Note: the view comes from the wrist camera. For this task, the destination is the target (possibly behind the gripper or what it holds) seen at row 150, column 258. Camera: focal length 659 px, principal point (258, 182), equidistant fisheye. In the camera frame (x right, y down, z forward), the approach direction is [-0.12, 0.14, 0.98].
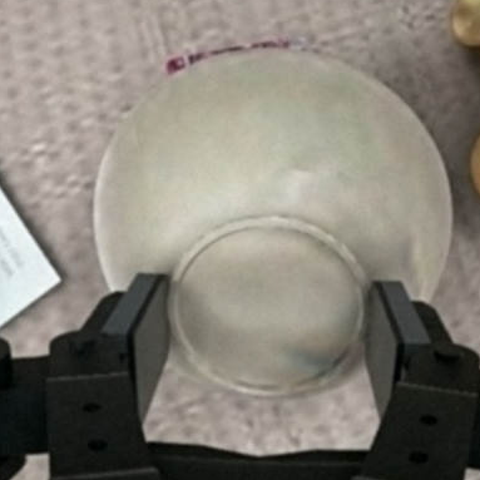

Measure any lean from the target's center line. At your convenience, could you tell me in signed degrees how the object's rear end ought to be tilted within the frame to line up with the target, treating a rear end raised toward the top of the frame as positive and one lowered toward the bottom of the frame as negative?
+25°
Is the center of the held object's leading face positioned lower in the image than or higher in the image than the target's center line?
lower
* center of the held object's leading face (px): (272, 226)
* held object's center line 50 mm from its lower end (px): (269, 296)
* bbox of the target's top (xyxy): [163, 34, 355, 277]
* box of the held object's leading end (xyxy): [94, 47, 450, 376]
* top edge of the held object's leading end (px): (270, 42)
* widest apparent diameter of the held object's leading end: 357 px
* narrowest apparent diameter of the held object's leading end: 327 px
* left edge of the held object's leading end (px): (94, 215)
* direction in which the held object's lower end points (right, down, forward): [0.04, -0.29, 0.96]
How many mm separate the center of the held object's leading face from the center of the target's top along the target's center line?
Hard to tell from nearly end-on: about 23 to 50 mm. A look from the side would settle it.
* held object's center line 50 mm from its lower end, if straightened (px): (300, 211)
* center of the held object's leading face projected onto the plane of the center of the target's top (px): (257, 234)
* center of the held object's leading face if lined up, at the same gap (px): (274, 126)
